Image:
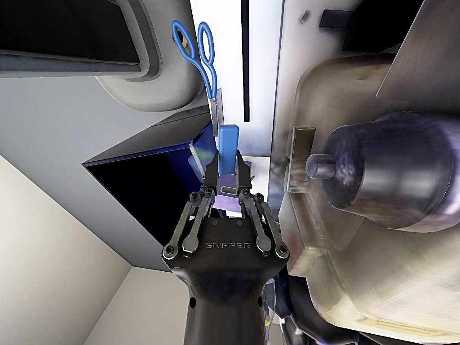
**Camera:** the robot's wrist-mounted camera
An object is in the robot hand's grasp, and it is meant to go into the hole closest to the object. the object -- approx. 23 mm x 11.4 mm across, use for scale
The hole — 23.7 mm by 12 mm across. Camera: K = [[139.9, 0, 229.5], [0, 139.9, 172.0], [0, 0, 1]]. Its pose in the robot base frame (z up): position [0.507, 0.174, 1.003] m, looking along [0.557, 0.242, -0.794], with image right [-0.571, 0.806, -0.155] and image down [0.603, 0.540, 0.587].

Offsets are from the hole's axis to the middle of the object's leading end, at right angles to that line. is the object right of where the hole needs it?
no

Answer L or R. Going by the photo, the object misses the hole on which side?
L

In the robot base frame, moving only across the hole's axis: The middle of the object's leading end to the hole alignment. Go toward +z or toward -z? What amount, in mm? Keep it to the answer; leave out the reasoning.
-z, 1 mm

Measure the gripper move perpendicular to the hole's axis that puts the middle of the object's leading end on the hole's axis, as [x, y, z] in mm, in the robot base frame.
[-3.4, 5.8, -0.9]

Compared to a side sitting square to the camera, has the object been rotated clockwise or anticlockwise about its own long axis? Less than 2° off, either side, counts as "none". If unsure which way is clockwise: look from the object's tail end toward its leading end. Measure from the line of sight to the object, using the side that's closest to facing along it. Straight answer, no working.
anticlockwise

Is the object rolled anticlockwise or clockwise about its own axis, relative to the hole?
anticlockwise

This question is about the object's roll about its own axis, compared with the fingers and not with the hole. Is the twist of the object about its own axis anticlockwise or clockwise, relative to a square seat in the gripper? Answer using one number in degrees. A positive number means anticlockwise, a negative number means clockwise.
+13

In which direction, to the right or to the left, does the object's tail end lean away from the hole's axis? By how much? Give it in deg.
left, 1°

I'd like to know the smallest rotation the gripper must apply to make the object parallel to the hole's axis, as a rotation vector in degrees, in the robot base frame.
[1, -2, -1]

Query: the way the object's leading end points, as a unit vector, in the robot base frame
[0.85, 0.52, -0.03]
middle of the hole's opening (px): [229, 190]
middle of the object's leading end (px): [226, 173]
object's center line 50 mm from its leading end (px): [228, 140]
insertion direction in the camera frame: [-0.08, 0.79, 0.60]
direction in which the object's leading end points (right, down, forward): [-0.06, 0.78, 0.63]
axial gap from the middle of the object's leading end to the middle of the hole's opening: 33 mm
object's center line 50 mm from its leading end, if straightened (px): [229, 139]
